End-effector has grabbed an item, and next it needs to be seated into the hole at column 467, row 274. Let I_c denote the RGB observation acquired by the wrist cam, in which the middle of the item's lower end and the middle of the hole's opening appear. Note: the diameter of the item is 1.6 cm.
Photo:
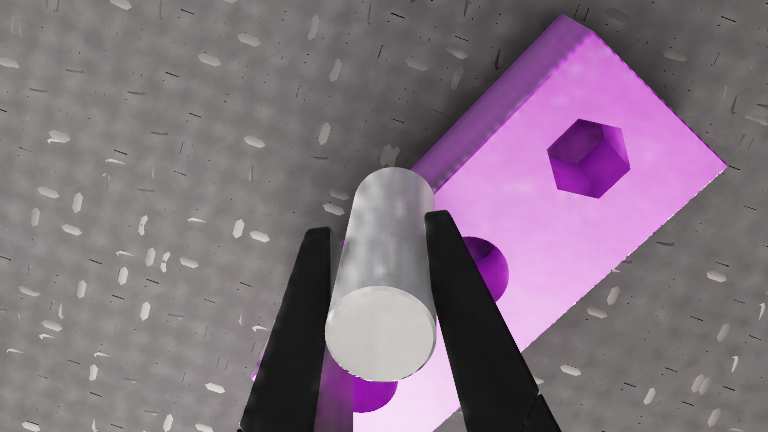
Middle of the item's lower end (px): x=394, y=204
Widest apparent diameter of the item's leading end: 81 px
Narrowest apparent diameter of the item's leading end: 75 px
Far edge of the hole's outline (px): x=465, y=312
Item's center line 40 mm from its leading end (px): x=383, y=305
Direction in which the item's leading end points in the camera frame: [0.05, -0.40, 0.92]
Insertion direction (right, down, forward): [0.07, -0.31, 0.95]
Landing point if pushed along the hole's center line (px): x=397, y=189
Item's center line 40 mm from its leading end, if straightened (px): x=379, y=282
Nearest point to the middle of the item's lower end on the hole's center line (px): x=469, y=294
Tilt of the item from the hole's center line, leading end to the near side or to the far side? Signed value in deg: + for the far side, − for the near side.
-5
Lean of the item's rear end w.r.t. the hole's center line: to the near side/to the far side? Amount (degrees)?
Far side, 5°
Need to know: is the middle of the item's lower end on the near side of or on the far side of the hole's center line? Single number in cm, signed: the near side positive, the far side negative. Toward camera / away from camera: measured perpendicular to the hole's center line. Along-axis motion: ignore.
1.85
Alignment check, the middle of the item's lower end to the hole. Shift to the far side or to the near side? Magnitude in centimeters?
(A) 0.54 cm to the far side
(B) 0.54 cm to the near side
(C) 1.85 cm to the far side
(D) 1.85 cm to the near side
C
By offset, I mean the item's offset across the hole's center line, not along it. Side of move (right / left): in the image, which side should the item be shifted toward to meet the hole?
Right
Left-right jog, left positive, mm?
-15.6 mm
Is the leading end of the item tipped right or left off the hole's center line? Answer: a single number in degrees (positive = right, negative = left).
-1
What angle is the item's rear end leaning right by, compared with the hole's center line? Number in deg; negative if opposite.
1
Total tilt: 6°
